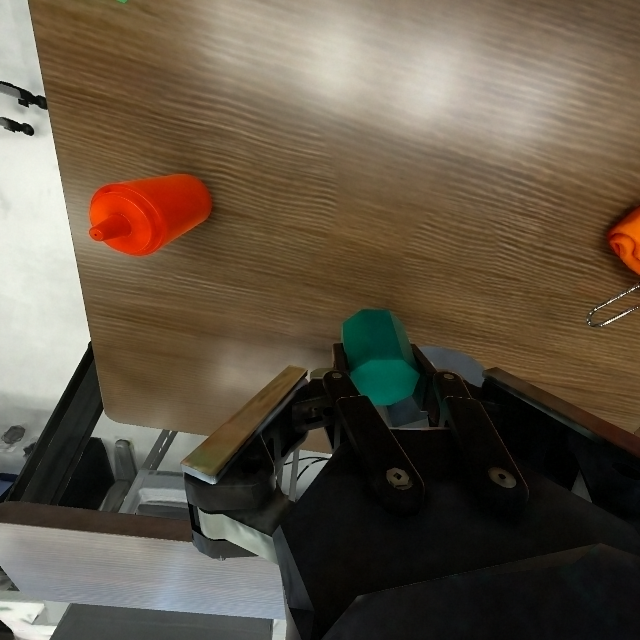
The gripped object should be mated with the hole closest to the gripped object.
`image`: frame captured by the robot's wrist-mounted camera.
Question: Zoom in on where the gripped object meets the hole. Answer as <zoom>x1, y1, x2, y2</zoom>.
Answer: <zoom>270, 240, 480, 450</zoom>
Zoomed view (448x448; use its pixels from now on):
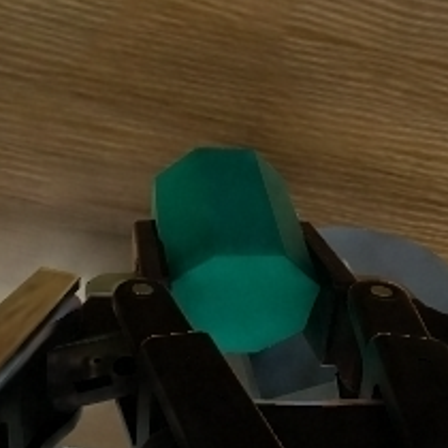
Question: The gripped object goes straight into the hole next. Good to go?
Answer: No. Tilt the gripped object's tail end 21.0° right and 8.9° away from the camera, pivoting on its leading end. Roll it 6.8° counterclockwise, as seen from its tail end. Move the gripped object 5.8 mm right. Then slide it straight in.
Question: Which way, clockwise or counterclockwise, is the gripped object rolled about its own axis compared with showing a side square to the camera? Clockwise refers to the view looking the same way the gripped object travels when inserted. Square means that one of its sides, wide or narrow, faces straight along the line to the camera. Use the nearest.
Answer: Clockwise
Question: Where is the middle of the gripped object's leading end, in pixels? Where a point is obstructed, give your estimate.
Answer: (265, 280)
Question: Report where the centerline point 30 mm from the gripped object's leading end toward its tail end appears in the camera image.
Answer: (199, 225)
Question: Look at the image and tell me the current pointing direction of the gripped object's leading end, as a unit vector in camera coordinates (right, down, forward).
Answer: [0.70, 0.56, 0.45]
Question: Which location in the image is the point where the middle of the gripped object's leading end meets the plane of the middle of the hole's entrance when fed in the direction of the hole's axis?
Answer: (284, 329)
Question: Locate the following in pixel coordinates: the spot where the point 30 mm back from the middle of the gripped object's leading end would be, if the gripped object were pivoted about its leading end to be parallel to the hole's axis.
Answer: (233, 196)
